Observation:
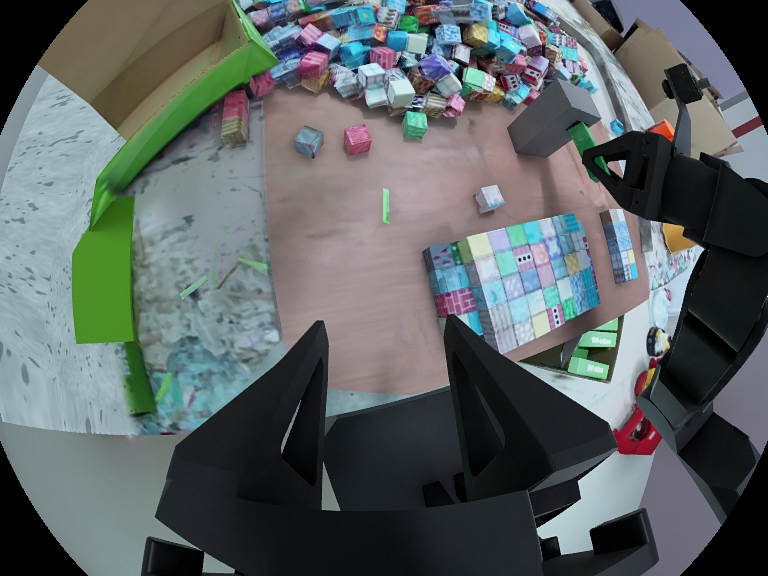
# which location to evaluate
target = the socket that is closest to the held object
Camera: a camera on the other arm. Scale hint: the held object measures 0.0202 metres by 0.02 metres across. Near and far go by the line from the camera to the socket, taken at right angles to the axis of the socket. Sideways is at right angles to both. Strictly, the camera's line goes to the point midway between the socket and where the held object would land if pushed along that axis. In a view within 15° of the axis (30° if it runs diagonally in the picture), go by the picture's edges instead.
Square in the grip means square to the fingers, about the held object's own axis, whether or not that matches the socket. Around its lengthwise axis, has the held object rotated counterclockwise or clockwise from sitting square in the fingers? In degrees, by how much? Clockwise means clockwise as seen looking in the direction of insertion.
Can't tell exactly from this view: probably between 36.0° clockwise and 8.0° clockwise. I'd look again from closer, or from another side.
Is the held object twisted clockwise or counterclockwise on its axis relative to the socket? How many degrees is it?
Can't tell exactly from this view: probably between 42.0° clockwise and 14.0° clockwise. A closer look or another angle would help.
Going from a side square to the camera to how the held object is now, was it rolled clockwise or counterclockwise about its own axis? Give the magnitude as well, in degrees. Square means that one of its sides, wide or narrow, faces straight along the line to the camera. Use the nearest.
Can't tell exactly from this view: somewhere between 2.0° counterclockwise and 30.0° counterclockwise. A closer look or another angle would help.
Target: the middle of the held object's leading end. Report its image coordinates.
[578, 129]
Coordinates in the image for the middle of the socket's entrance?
[576, 127]
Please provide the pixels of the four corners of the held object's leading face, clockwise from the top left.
[567, 130], [582, 121], [588, 128], [574, 136]
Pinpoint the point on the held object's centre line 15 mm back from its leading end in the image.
[584, 140]
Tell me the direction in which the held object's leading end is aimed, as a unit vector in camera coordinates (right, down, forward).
[-0.14, -0.98, 0.16]
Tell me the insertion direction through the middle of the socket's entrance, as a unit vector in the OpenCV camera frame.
[-0.14, -0.99, 0.07]
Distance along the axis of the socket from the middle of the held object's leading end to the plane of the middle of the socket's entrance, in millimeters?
2.8 mm
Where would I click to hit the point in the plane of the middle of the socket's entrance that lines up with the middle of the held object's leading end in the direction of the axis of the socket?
[577, 127]
